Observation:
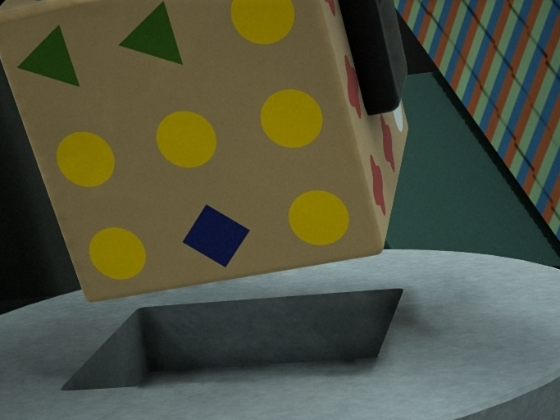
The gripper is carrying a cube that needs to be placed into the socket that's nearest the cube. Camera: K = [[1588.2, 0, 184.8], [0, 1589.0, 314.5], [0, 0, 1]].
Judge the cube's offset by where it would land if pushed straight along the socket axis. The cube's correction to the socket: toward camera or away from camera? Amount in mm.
Away from camera, 5 mm.
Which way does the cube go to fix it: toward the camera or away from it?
Away from the camera, 5 mm.
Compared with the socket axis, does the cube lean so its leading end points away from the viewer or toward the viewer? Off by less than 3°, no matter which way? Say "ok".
Away
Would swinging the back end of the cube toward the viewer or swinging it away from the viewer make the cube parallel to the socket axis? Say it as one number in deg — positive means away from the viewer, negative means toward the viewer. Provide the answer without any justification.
12
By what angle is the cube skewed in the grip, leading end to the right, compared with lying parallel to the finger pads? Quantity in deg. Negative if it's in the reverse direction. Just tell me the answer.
0
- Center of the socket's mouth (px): (242, 336)
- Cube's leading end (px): (255, 214)
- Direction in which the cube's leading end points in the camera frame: [0.28, 0.86, 0.43]
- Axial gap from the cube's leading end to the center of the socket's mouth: 26 mm
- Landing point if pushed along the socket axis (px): (271, 338)
